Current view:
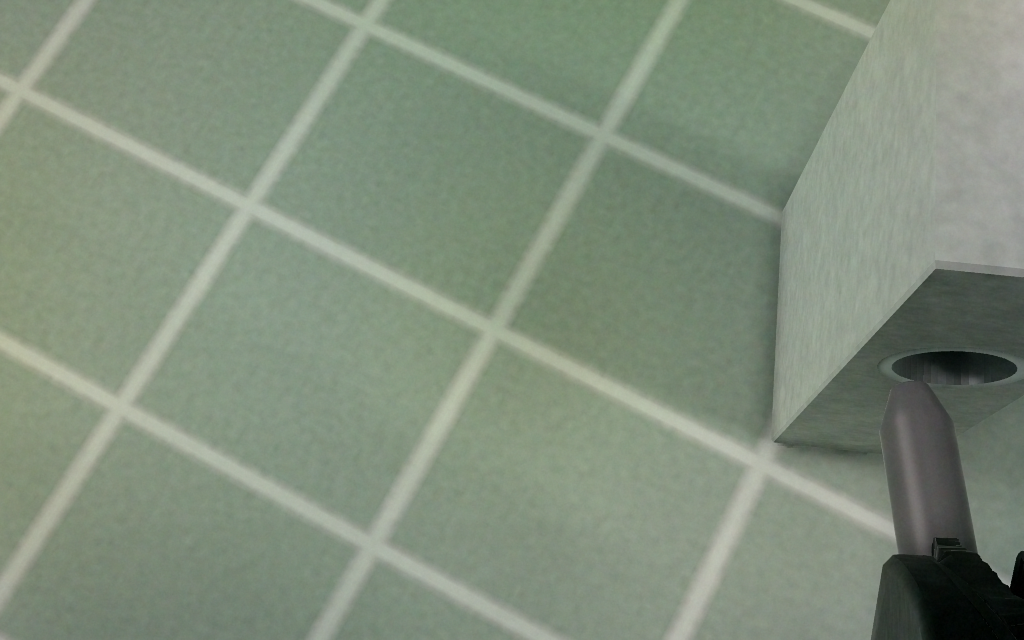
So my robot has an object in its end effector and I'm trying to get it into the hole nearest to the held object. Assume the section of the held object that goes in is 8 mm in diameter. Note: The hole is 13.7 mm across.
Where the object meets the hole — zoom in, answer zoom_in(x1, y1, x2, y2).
zoom_in(674, 260, 1024, 610)
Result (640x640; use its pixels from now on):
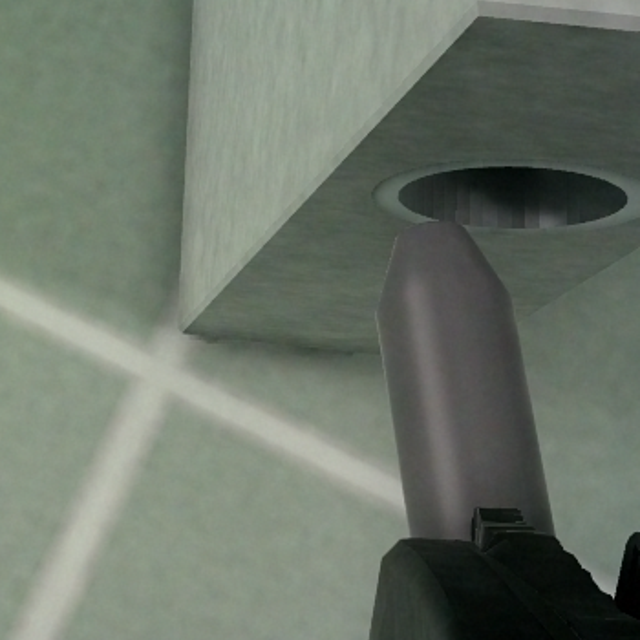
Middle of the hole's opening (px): (510, 198)
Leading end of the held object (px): (430, 231)
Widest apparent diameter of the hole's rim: 230 px
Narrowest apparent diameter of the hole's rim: 62 px
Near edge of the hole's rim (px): (512, 166)
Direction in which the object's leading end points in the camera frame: [-0.01, -0.90, 0.43]
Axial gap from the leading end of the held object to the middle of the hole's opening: 4 mm
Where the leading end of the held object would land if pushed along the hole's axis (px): (431, 174)
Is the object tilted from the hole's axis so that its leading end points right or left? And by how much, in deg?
Left, 9.2°
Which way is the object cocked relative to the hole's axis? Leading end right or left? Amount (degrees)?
Left, 9.2°
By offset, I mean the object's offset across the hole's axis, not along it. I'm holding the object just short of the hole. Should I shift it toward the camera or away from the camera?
I should shift it away from the camera.
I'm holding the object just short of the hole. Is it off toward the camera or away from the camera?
It's off toward the camera.
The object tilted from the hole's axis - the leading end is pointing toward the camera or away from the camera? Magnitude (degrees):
Away, 4.8°
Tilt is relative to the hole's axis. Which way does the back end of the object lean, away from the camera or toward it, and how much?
Toward the camera, 4.8 degrees.
